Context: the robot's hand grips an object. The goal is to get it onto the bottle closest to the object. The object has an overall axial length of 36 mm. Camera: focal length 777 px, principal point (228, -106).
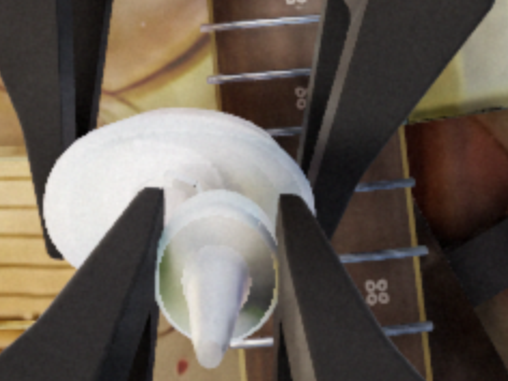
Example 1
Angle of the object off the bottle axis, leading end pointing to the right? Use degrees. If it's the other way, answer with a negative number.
1
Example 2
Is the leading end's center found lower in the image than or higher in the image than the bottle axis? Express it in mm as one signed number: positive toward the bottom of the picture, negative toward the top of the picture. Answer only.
3.6
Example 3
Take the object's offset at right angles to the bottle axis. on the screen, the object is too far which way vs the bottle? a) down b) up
a
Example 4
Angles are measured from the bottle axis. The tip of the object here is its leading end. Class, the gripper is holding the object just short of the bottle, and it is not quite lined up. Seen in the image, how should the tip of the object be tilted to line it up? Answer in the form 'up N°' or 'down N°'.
down 4°
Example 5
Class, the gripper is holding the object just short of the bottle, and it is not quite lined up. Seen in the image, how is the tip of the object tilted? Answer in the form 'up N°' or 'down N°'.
up 4°
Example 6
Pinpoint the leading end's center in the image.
(219, 252)
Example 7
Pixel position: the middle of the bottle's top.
(166, 220)
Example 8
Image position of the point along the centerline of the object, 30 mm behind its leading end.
(211, 333)
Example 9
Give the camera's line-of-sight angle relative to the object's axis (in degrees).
14 degrees
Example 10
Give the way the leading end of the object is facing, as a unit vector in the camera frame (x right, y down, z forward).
[0.01, 0.19, 0.98]
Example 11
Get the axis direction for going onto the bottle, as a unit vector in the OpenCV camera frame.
[0.00, 0.25, 0.97]
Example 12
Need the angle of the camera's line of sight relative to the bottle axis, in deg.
9 degrees
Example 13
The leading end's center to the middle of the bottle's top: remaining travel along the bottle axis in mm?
Hard to tell from nearly end-on: probably 2 to 15 mm. A side view would help.
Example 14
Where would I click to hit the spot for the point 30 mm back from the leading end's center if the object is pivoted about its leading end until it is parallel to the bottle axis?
(214, 311)
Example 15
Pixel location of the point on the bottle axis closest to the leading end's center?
(163, 224)
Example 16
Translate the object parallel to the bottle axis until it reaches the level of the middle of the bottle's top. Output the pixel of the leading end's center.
(219, 247)
